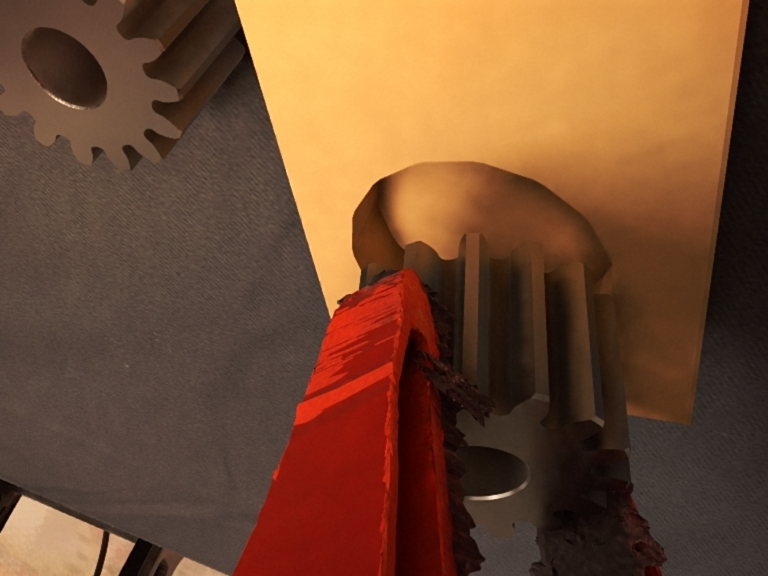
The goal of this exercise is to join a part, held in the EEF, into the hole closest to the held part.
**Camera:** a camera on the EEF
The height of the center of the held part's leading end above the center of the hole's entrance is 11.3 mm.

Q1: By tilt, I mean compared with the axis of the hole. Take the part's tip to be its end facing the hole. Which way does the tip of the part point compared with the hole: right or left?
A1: Left
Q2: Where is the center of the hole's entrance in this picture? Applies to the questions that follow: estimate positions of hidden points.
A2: (476, 267)
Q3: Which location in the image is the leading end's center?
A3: (476, 325)
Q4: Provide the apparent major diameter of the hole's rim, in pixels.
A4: 268
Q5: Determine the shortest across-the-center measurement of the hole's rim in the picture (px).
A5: 183
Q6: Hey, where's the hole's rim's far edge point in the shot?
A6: (449, 344)
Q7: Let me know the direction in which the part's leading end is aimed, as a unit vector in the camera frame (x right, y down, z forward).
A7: [0.08, -0.77, 0.63]
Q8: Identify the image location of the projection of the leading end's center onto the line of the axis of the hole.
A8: (457, 317)
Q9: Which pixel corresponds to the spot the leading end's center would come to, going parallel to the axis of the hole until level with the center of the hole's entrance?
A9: (494, 274)
